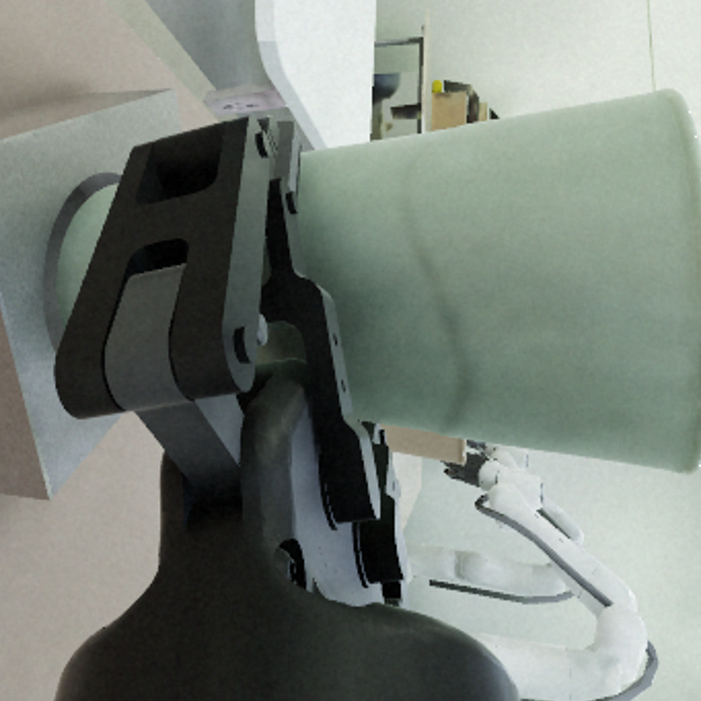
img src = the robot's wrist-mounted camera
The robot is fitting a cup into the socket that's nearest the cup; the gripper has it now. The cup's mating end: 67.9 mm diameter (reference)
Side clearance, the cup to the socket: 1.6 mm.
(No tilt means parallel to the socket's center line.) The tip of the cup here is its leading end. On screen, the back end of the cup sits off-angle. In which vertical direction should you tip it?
Down
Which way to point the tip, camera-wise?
Toward the camera.
